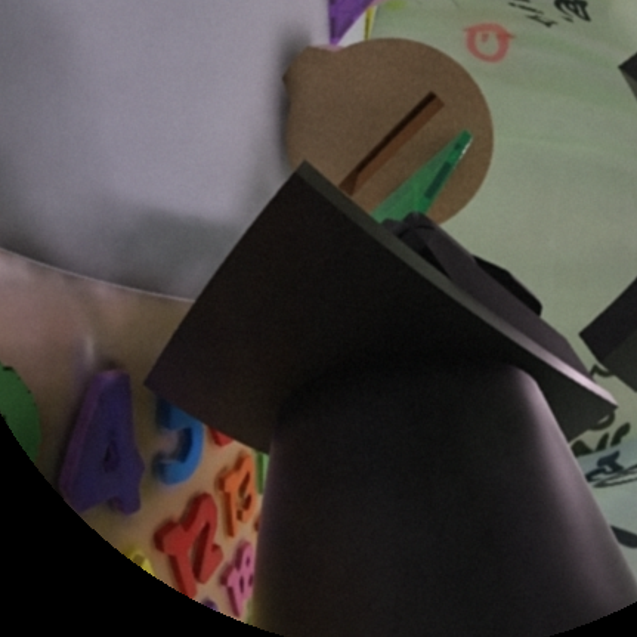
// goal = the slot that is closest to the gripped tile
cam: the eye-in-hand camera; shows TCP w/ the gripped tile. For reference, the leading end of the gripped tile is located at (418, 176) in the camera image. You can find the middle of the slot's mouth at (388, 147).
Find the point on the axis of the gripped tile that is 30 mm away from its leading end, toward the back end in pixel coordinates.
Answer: (417, 206)
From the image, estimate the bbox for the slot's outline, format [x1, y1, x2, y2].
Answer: [337, 90, 445, 197]
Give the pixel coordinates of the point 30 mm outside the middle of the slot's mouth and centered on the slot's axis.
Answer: (385, 167)
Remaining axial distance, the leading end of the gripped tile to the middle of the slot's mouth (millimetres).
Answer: Can't tell exactly at this size: roughly 9 to 28 mm. A closer look would help.
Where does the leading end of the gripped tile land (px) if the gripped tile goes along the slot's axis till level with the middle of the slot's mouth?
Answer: (417, 167)
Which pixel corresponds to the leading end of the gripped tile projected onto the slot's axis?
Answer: (387, 155)
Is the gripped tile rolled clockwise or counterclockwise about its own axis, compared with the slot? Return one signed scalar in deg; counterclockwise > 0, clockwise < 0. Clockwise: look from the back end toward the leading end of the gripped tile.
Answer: -1
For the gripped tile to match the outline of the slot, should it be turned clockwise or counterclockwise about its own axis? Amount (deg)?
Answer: Counterclockwise, 1 degree
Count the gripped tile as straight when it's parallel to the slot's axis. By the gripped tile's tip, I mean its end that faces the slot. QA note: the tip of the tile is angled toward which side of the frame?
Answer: Right
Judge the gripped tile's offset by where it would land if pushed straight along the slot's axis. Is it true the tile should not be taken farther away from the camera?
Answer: Yes
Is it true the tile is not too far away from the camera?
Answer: No
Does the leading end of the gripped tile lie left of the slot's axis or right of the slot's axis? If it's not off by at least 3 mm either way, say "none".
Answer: Right
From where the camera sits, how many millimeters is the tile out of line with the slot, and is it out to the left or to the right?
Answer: 16 mm, to the right
